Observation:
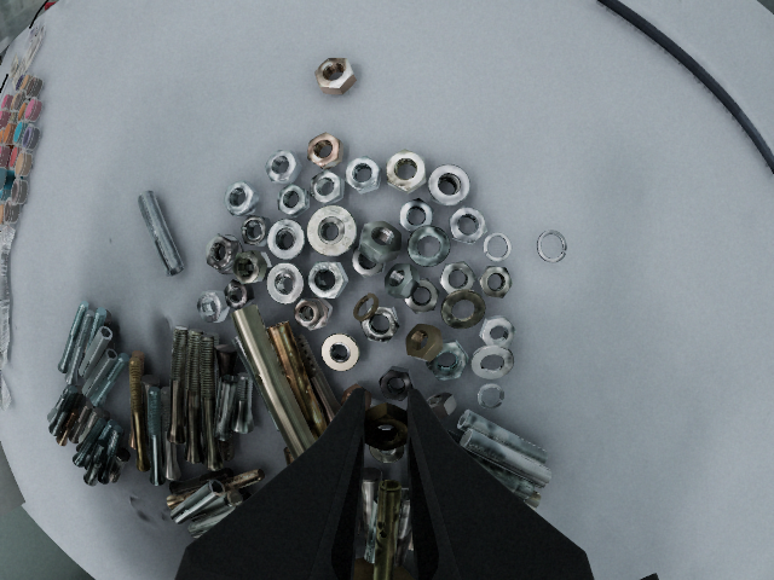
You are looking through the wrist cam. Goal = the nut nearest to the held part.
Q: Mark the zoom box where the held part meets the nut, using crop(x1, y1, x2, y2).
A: crop(340, 320, 470, 450)
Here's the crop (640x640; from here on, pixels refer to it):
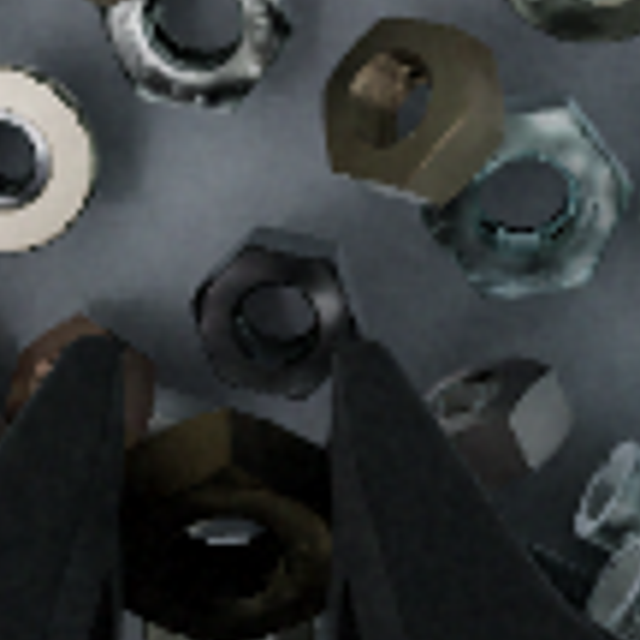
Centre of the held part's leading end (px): x=225, y=496
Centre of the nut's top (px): x=275, y=325
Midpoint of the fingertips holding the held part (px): x=227, y=406
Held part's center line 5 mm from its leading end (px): x=226, y=545
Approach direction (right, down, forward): [0.13, -0.07, 0.99]
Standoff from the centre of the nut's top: 24.4 mm
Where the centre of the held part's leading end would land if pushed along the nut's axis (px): x=265, y=366

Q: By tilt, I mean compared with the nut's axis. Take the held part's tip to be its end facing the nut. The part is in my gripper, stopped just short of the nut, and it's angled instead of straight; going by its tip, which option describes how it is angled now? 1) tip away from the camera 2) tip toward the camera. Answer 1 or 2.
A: 2

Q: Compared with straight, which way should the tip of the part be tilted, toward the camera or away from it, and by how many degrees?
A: Away from the camera, 13°

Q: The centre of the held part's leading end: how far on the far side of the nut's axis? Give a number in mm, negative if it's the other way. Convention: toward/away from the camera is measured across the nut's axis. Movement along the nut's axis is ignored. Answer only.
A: 3.7

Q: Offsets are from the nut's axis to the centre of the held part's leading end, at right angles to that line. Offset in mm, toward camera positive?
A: -3.7 mm

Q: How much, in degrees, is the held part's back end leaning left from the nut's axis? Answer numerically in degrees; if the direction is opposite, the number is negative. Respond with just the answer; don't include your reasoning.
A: -12
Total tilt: 18 deg
